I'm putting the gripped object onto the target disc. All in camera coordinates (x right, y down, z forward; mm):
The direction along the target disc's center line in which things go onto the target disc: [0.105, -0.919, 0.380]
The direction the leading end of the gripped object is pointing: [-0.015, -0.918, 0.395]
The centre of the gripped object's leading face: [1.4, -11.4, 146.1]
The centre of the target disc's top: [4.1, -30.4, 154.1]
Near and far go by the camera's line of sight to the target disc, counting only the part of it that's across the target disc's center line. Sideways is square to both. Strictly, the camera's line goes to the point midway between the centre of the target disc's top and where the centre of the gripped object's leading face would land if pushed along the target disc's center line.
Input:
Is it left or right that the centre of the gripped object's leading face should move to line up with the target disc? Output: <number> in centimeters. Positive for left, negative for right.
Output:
-0.05
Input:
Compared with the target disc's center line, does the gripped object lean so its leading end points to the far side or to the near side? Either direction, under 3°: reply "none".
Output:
none
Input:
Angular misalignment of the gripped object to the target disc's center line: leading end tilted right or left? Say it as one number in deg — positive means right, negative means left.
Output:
-7
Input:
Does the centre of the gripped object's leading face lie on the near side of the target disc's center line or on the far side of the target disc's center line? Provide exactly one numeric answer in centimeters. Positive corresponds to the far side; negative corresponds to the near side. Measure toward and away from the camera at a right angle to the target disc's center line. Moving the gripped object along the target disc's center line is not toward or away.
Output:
-0.01
